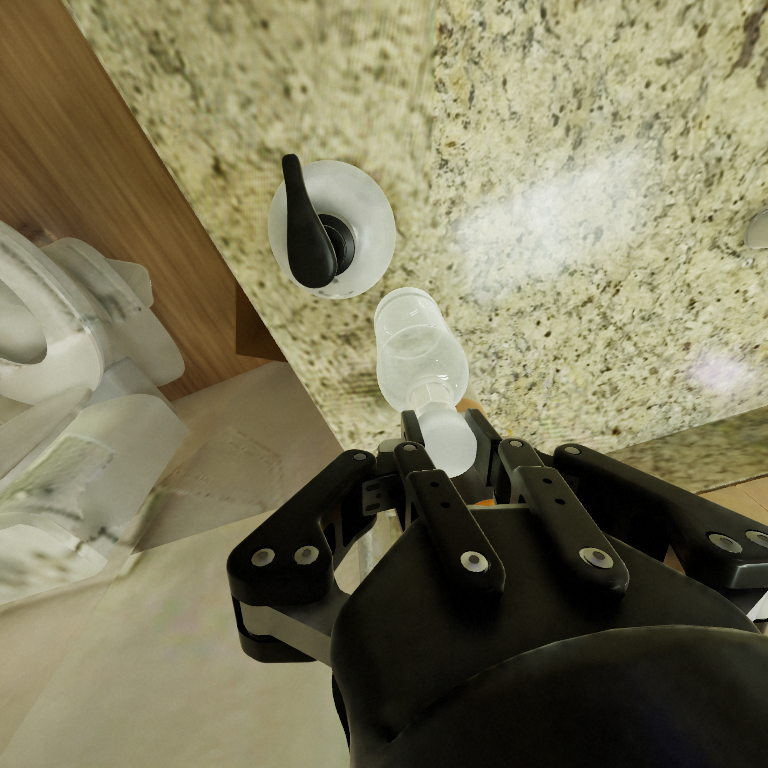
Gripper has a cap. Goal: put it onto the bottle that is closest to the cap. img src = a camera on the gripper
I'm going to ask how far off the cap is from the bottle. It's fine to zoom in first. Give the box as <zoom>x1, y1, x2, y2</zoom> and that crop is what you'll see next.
<zoom>380, 360, 510, 490</zoom>
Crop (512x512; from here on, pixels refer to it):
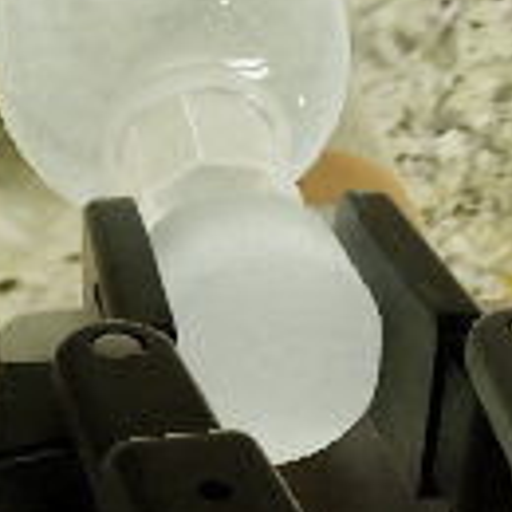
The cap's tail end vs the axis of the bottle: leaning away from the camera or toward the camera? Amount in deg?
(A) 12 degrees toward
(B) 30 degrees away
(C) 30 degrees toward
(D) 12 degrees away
A
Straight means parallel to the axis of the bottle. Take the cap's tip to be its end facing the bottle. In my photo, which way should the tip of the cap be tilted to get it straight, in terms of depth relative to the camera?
Toward the camera
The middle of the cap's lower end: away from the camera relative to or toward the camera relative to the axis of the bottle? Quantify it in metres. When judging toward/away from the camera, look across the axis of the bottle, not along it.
Away, 0.0019 m
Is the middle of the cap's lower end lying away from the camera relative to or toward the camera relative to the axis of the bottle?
Away
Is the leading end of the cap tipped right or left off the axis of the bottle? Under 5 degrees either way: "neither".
neither
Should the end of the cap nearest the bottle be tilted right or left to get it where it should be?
right
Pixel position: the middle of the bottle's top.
(217, 224)
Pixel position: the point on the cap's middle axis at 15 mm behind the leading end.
(260, 349)
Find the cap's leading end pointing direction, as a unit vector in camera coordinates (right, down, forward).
[-0.04, -0.32, 0.95]
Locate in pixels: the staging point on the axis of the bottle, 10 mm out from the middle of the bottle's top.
(231, 271)
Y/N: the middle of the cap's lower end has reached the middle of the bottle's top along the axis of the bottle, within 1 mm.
No
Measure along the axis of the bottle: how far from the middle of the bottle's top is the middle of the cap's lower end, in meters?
0.0117 m
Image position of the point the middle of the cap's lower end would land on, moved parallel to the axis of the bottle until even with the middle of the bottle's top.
(219, 235)
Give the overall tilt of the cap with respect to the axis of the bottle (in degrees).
13 degrees
